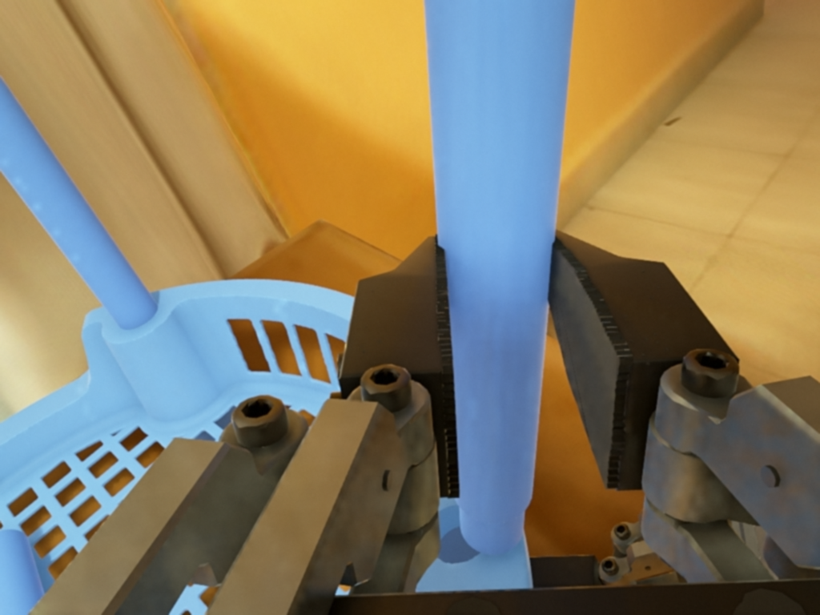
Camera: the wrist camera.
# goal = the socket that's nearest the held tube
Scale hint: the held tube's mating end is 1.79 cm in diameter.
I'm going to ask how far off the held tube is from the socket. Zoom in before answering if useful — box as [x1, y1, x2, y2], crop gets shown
[320, 335, 600, 615]
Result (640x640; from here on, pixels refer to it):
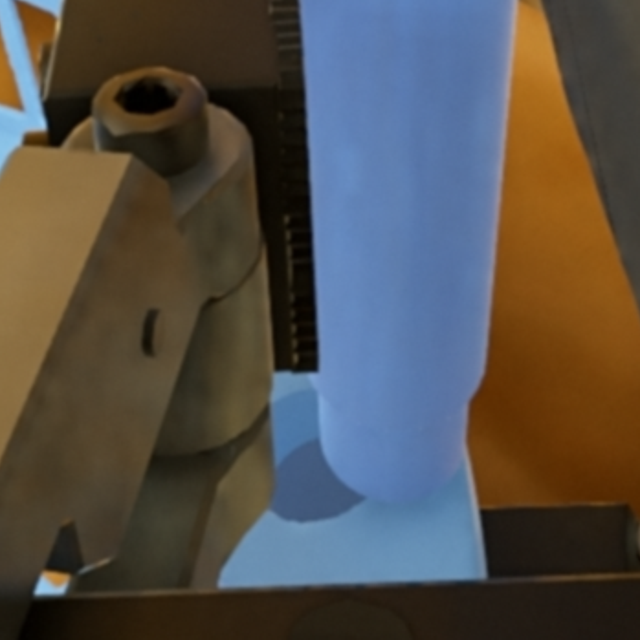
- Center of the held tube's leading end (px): [392, 438]
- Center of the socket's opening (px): [312, 452]
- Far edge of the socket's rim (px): [291, 393]
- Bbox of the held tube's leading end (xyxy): [320, 375, 464, 506]
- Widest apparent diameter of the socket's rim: 146 px
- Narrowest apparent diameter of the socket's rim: 130 px
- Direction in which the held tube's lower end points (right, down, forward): [0.08, 0.75, 0.66]
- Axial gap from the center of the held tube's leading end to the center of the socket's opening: 2.9 mm
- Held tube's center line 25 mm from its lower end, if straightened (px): [352, 326]
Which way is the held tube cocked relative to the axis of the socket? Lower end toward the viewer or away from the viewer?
Away
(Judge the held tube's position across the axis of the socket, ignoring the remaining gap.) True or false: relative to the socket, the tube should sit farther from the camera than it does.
True
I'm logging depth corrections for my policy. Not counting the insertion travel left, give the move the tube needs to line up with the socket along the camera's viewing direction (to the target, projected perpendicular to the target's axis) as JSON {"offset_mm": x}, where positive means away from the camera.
{"offset_mm": 4.1}
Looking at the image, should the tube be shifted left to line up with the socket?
Yes
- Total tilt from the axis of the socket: 11°
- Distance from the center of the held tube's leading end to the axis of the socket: 10.9 mm
